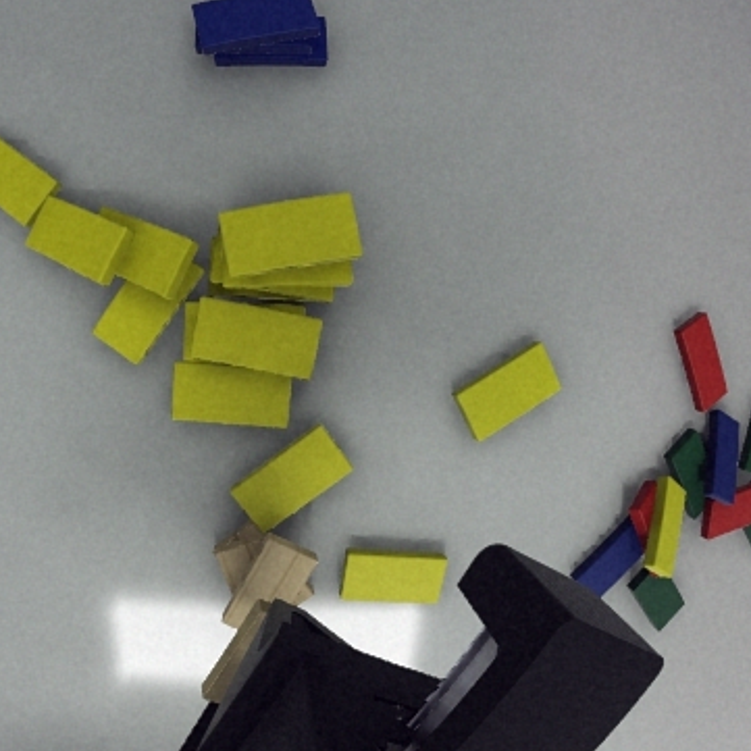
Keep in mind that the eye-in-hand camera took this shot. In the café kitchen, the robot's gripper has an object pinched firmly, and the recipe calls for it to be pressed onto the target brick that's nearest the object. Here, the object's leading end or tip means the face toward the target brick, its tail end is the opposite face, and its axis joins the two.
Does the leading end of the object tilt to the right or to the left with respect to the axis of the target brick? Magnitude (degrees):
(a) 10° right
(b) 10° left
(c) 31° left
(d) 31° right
b
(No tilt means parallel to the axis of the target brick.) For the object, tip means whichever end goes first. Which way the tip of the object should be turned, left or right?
It should be turned to the right.
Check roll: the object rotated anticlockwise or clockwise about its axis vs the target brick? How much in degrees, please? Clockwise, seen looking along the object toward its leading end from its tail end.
2° clockwise
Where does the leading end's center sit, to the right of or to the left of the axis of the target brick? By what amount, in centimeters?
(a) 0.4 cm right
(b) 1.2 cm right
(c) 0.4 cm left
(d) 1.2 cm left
c
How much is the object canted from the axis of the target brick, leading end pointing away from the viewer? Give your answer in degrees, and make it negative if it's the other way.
-6
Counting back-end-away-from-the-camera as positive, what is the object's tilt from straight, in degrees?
6 degrees
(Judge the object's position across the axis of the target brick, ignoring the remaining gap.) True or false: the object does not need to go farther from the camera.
True
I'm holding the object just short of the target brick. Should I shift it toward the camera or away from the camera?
I should shift it toward the camera.
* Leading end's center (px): (255, 652)
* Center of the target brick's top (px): (268, 593)
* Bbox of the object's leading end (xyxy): [200, 597, 313, 699]
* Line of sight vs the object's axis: 42°
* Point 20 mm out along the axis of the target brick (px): (268, 622)
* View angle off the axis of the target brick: 29°
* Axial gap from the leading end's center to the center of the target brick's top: 3.0 cm
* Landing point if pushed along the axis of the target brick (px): (257, 605)
